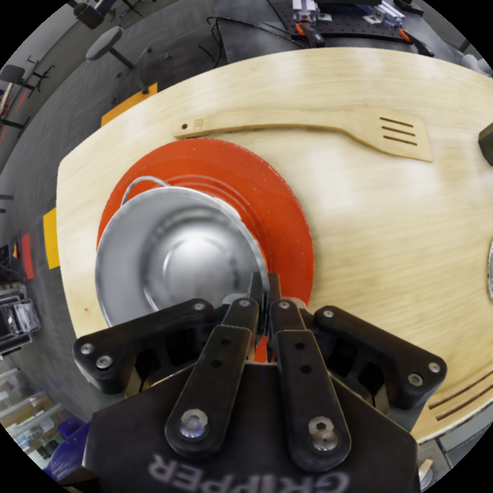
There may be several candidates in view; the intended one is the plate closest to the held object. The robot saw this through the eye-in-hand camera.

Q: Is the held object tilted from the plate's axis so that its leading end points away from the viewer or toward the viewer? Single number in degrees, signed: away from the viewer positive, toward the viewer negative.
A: 3.6
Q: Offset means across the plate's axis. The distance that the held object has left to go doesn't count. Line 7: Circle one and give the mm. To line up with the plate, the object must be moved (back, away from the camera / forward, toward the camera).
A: Back, away from the camera, 32.7 mm
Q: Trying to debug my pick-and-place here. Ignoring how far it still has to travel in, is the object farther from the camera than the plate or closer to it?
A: Closer
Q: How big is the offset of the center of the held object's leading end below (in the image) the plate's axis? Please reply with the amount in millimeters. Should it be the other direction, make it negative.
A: 16.2
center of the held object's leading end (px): x=197, y=277
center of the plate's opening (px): x=174, y=264
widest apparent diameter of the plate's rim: 236 px
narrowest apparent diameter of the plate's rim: 209 px
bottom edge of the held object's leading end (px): x=217, y=336
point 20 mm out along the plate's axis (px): x=163, y=266
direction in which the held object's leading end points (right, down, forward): [0.15, -0.03, 0.99]
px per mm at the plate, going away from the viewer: 0.8
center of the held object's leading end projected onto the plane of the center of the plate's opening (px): x=208, y=272
